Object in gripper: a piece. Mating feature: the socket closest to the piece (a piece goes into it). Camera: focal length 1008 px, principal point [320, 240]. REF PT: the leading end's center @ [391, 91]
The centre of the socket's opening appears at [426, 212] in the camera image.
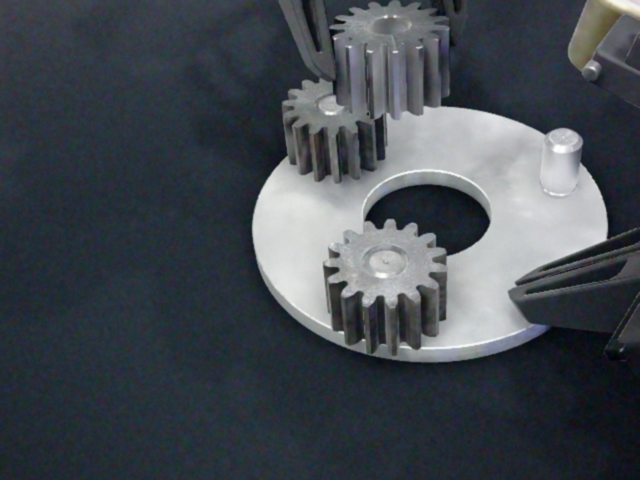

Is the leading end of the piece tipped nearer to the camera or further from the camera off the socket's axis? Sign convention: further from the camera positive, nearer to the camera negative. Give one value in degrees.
-8
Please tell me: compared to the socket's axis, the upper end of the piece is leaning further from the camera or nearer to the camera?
Further
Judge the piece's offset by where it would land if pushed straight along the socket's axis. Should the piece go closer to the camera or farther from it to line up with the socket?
Closer
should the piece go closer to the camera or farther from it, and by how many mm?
closer to the camera, 10.8 mm
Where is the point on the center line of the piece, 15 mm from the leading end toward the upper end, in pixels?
[390, 54]
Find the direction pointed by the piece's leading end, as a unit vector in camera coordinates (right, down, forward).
[0.07, 0.80, 0.59]
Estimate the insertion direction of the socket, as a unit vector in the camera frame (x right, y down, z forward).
[0.08, 0.71, 0.70]
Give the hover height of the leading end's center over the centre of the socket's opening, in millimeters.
50.2
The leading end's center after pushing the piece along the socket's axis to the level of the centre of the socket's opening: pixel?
[394, 194]
